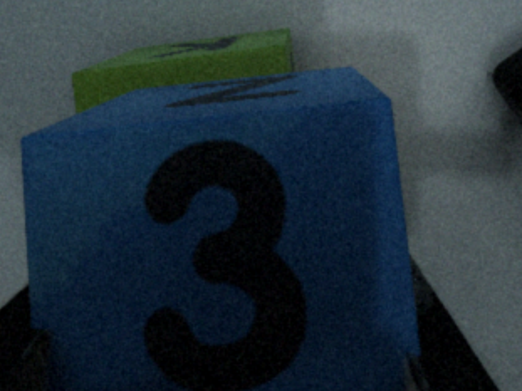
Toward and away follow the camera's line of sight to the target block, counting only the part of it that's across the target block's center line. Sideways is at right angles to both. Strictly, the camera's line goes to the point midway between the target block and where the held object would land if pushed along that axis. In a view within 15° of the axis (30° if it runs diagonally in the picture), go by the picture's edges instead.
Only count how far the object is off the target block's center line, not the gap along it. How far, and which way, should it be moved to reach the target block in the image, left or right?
16 mm left

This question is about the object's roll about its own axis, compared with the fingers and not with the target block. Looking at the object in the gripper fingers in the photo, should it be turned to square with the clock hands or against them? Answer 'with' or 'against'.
with

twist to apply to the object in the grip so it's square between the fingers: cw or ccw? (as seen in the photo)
cw

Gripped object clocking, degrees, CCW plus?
+8.6°

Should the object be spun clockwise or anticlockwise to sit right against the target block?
anticlockwise

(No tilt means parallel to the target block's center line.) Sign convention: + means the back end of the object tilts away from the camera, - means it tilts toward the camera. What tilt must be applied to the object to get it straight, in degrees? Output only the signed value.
+3.9

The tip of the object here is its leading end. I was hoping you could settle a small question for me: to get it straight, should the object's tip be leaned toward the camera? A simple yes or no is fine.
Yes
